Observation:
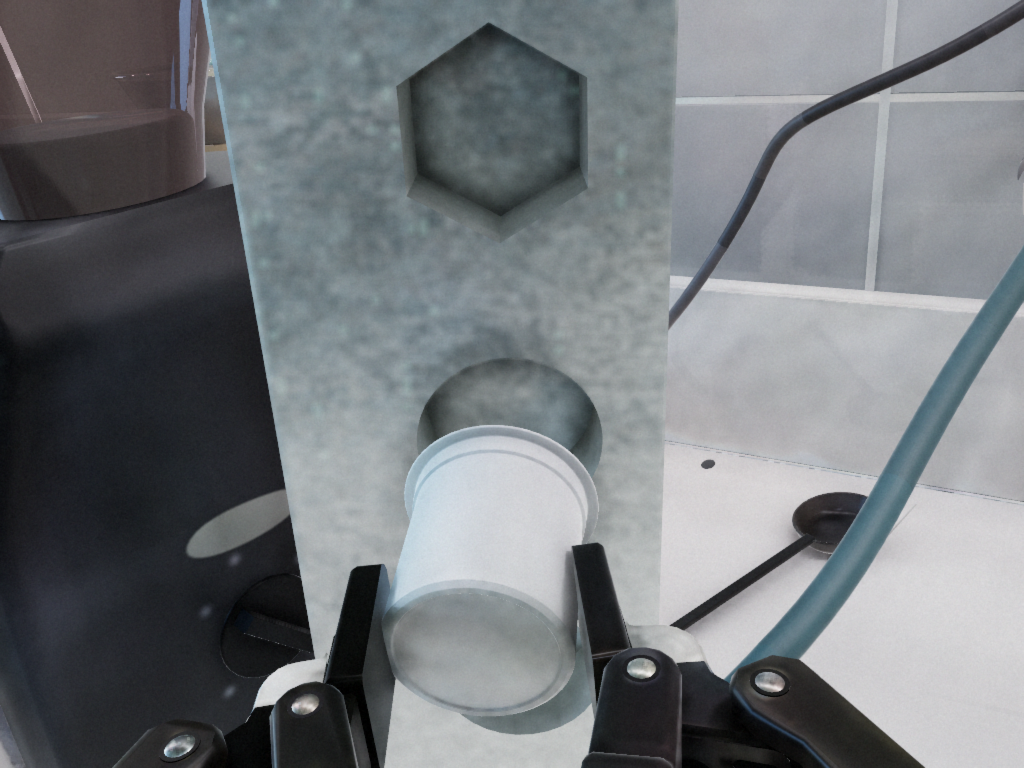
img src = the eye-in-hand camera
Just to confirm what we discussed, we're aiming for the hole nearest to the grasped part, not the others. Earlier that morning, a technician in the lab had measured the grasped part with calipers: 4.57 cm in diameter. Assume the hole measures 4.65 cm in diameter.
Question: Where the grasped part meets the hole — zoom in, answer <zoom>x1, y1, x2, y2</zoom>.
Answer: <zoom>250, 210, 710, 670</zoom>
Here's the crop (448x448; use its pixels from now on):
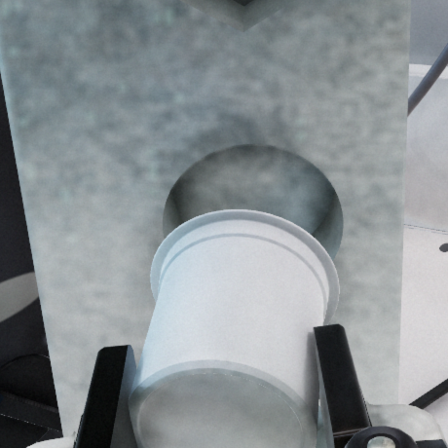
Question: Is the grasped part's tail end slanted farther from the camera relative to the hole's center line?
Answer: yes
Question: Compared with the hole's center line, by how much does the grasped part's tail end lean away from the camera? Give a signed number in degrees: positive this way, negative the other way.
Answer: +8
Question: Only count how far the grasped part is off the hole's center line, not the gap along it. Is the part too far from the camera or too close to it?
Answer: Too far from the camera, by 6.4 mm.
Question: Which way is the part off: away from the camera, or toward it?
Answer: away
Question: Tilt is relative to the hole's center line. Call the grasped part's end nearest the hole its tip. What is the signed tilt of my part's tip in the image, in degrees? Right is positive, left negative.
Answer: 6°
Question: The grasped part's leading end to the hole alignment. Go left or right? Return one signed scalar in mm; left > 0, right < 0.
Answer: -1.9
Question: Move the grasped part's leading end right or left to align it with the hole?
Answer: right
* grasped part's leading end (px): [244, 284]
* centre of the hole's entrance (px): [252, 227]
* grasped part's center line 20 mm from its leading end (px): [235, 341]
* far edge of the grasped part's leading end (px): [245, 353]
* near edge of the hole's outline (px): [253, 143]
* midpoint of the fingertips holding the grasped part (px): [225, 368]
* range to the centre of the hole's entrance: 22.2 cm
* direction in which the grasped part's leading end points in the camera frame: [0.10, -0.53, 0.84]
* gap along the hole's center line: 17.2 mm
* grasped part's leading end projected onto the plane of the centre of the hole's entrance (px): [245, 248]
